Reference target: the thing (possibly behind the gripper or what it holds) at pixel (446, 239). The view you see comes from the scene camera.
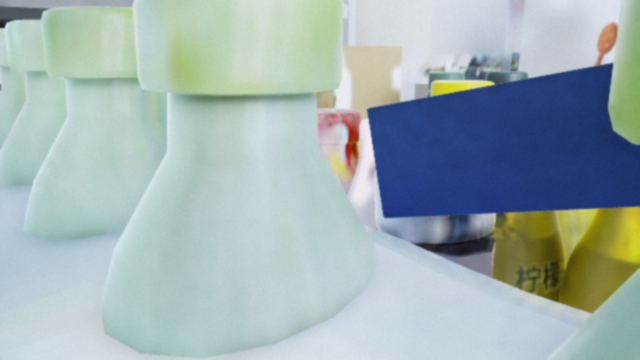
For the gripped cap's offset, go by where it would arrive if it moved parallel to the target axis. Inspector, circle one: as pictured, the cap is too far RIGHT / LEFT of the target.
Left
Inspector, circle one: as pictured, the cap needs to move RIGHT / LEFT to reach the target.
Right
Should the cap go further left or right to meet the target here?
right
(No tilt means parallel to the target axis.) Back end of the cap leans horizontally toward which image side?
Left
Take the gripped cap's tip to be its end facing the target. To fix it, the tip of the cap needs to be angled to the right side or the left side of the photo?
It needs to be angled to the left side.
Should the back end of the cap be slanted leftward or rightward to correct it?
It should be slanted rightward.
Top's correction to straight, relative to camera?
2° toward the camera.
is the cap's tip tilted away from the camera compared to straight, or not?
no
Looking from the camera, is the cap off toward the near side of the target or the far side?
Far side
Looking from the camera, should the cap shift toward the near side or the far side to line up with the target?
Near side
